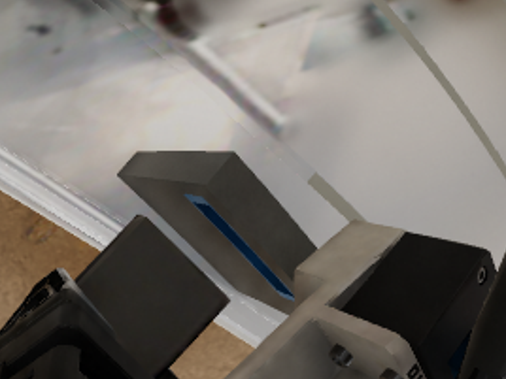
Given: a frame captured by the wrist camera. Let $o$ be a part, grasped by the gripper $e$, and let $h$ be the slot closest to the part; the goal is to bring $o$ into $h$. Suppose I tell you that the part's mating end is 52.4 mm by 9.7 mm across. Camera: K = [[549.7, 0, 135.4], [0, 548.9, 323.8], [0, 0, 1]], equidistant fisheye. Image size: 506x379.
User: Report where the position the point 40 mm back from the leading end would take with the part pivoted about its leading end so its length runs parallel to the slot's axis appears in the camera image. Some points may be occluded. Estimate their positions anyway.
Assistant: [121, 335]

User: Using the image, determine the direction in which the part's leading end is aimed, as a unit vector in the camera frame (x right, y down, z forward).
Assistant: [0.65, -0.76, -0.01]

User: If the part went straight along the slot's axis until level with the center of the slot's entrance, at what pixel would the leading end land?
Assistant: [214, 224]

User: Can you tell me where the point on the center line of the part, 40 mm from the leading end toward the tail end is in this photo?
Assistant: [120, 334]

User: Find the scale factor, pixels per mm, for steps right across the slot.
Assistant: 2.5

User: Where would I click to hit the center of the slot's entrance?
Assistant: [246, 251]

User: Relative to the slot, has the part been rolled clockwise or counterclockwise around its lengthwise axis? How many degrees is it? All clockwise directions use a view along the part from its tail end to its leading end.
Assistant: 0°

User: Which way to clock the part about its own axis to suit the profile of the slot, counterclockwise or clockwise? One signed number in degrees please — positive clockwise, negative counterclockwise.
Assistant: 0

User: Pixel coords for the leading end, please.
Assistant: [186, 258]

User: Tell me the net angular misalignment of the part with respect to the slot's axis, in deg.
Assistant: 1°
